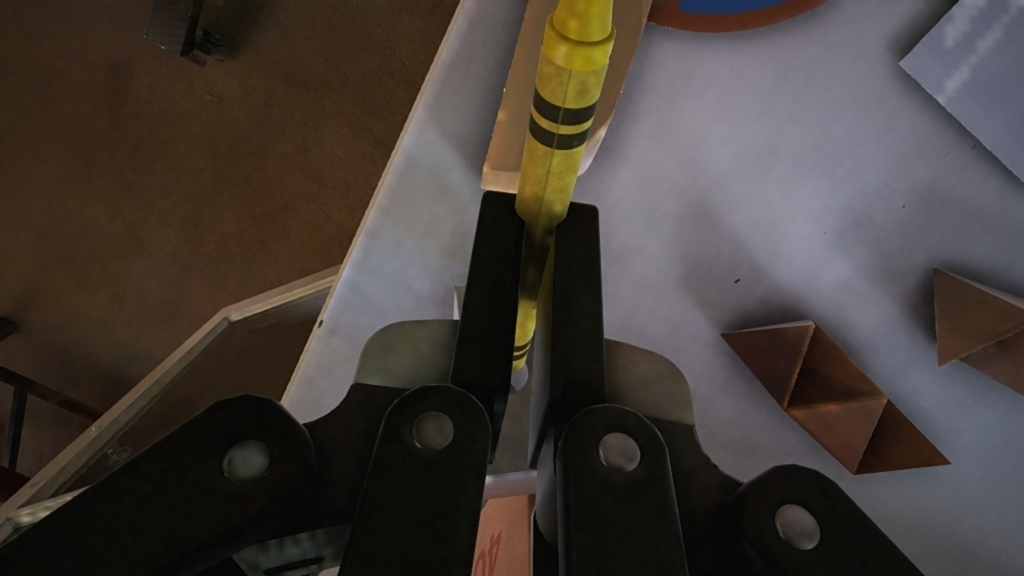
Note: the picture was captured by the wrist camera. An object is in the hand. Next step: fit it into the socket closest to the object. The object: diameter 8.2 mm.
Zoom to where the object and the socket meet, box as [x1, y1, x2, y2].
[440, 260, 590, 410]
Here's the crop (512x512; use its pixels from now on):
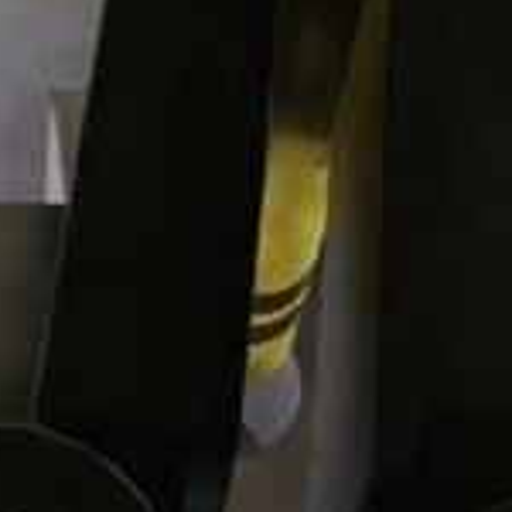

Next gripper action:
Swing the object's back end 4 degrees closer to the camera, pivoting on its leading end. Shift the object 0.32 cm closer to the camera. Then guide it straight in.
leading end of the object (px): [231, 332]
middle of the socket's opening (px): [222, 382]
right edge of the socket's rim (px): [299, 401]
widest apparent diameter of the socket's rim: 158 px
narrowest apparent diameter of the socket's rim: 147 px
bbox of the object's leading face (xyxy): [170, 278, 292, 387]
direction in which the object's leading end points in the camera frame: [-0.11, 0.56, 0.82]
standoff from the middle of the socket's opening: 0.11 cm
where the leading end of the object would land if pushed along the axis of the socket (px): [229, 339]
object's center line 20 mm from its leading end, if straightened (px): [265, 196]
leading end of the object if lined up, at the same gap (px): [224, 375]
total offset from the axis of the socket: 0.32 cm
